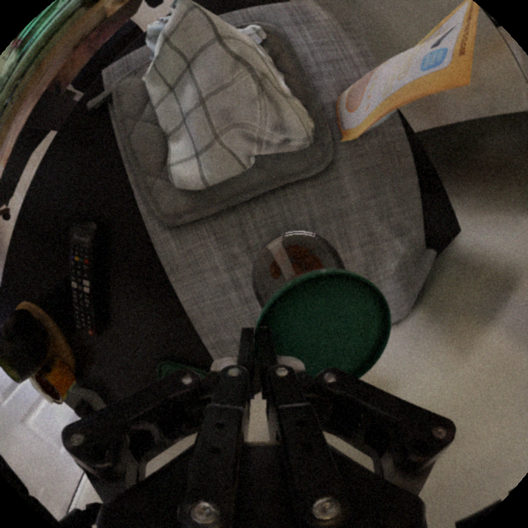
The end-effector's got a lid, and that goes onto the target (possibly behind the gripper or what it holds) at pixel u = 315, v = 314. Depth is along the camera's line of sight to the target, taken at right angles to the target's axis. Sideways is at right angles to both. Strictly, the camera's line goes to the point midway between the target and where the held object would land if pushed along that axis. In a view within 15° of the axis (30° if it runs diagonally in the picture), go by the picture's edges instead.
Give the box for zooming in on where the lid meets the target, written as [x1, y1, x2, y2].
[190, 220, 400, 430]
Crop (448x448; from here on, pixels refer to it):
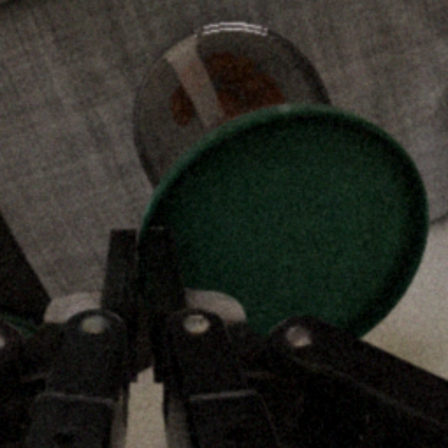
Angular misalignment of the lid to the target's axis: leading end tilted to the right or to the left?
Left
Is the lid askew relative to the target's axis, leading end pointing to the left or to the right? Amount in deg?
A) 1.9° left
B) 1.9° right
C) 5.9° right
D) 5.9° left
A
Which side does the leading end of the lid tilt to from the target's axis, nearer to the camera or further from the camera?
Further
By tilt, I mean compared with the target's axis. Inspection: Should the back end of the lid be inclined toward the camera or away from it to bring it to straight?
The back end should be inclined 4.0° away from the camera.
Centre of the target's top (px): (268, 201)
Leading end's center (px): (287, 246)
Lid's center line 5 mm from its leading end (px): (292, 255)
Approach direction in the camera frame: [-0.03, -0.31, 0.95]
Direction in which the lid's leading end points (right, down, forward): [-0.03, -0.24, 0.97]
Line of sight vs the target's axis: 34.1°
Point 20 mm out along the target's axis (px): (282, 235)
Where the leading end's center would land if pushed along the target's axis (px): (268, 201)
